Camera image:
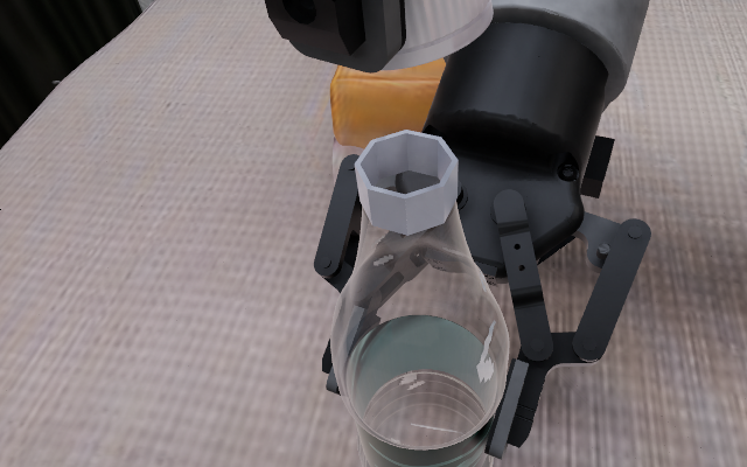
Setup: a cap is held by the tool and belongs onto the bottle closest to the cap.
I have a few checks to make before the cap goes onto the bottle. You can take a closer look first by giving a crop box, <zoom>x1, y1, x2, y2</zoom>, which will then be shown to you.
<zoom>300, 0, 600, 300</zoom>
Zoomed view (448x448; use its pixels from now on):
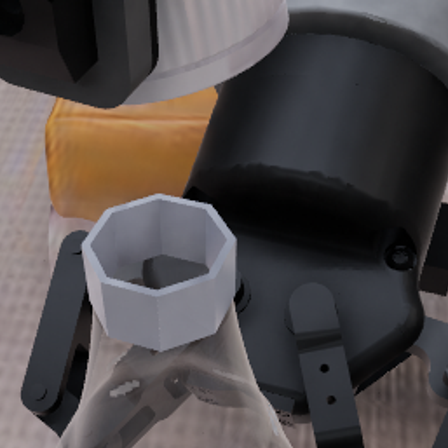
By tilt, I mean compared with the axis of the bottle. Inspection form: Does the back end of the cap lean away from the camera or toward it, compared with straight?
The back end leans 5.4° away from the camera.
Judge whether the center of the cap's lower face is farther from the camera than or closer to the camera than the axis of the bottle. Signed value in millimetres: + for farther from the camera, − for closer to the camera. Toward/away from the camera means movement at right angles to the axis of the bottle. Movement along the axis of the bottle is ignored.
-2.0
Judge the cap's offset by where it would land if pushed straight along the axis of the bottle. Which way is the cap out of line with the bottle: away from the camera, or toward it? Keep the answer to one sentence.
It is out of line toward the camera.
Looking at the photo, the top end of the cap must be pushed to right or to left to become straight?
right
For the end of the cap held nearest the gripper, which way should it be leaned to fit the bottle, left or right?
right
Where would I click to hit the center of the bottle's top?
(158, 241)
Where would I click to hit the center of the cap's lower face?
(172, 45)
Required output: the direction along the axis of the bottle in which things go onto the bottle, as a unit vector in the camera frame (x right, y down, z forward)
[0.09, 0.67, 0.74]
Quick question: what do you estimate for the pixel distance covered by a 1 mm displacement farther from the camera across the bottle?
3.9
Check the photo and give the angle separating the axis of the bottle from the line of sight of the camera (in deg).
49.1°
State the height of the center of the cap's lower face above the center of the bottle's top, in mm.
36.7 mm
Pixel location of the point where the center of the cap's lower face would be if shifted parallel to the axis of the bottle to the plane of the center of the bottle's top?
(180, 248)
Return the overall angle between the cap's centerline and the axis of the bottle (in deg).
12.1°
